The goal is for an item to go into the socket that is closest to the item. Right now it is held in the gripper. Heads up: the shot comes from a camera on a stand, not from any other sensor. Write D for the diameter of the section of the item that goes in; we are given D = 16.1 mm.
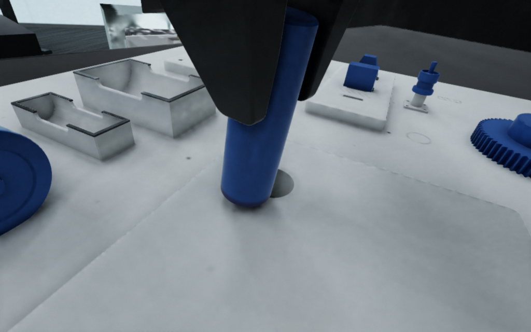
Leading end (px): (246, 188)
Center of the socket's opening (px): (270, 181)
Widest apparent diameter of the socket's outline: 48 px
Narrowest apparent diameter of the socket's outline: 30 px
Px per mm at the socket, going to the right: 2.9
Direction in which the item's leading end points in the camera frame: [-0.18, 0.75, 0.63]
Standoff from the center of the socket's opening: 3.0 mm
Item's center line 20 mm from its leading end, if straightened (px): (250, 132)
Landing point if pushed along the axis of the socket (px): (245, 195)
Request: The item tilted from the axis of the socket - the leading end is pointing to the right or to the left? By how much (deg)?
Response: Left, 5°
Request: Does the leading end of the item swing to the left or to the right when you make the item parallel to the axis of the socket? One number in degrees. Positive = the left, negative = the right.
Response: -5
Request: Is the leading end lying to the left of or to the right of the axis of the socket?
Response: Left
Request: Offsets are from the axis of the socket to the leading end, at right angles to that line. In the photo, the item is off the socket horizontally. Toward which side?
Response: The left side
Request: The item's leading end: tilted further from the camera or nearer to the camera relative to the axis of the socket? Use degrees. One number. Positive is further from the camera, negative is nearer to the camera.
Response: 5
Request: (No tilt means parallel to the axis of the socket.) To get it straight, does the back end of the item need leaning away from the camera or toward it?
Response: Away from the camera
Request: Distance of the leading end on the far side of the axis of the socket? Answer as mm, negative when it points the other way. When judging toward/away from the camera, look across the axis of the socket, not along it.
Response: -8.8
